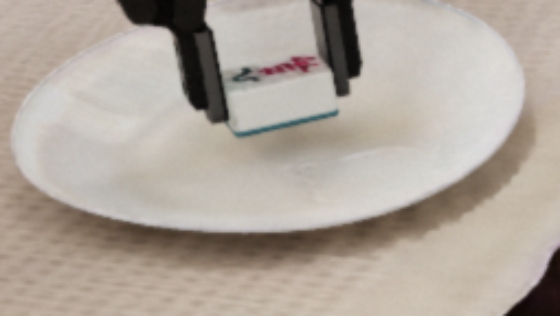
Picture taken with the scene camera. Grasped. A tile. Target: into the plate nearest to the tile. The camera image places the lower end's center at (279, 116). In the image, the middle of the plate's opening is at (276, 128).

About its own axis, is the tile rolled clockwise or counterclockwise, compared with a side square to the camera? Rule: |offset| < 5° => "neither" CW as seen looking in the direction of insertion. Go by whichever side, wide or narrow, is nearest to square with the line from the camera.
counterclockwise
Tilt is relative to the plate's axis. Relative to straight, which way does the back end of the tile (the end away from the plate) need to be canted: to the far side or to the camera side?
Camera side
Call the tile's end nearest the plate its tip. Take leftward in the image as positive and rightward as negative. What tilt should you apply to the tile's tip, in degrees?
3°
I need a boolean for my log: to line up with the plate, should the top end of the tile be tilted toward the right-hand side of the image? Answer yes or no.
yes
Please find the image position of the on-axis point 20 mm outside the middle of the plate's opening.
(270, 82)
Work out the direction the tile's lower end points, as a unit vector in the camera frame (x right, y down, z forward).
[0.14, 0.93, 0.33]
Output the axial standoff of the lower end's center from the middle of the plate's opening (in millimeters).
5.3 mm
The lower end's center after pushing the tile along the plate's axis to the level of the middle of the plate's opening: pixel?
(281, 128)
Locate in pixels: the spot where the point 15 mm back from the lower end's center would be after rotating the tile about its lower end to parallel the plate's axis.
(275, 81)
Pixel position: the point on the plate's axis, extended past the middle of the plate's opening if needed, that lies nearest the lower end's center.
(274, 116)
